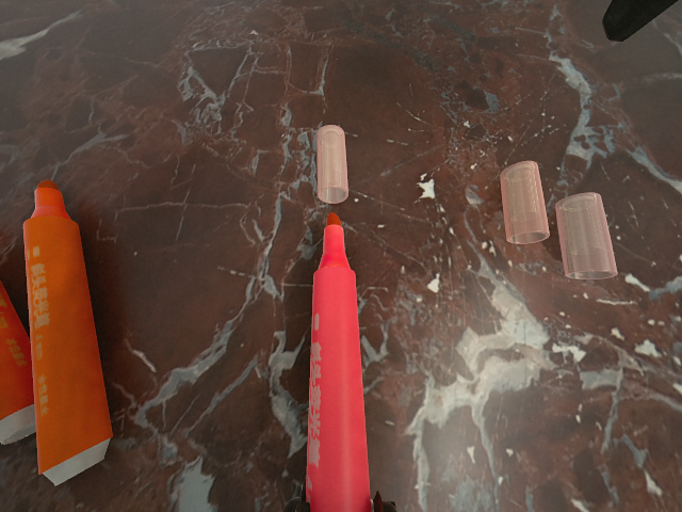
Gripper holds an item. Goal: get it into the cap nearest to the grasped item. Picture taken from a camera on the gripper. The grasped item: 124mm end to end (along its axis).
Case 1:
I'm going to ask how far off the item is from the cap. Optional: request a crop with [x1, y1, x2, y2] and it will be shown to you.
[240, 150, 390, 300]
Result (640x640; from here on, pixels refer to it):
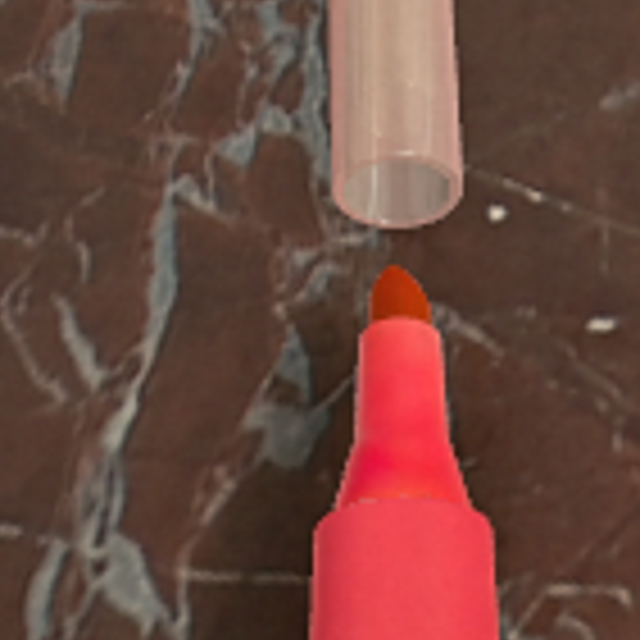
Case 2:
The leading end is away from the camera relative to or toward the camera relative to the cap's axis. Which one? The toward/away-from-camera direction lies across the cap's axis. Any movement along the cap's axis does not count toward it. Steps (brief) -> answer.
Leading end at [399, 280], cap at [397, 193]
Gap along the axis ≈ 15.0 mm
Pushed straight in, it lands at [394, 147]
Its miss has a component of 45.9 px toward the camera
Scale that way ≈ 5.66 px/mm
Offset = 45.9 / 5.66 = 8.1 mm
Answer: toward
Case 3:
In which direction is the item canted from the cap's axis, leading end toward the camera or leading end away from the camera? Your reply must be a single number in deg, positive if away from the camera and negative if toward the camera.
10
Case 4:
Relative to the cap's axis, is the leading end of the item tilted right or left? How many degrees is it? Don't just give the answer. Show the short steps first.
Leading end at [399, 280]
30 mm back along its center line: [403, 576]
If it were straight, that would be at [410, 592]
The difference has a component of 5.6 px left
At about 11.88 px/mm, that's 5.6 / 11.88 = 0.5 mm
Its rear end leans asin(0.5 / 30) = 1° that way, so its leading end points right
Answer: right, 1°
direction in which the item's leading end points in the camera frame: [-0.03, -0.88, 0.46]
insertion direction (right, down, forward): [-0.04, -0.95, 0.30]
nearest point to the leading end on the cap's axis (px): [402, 318]
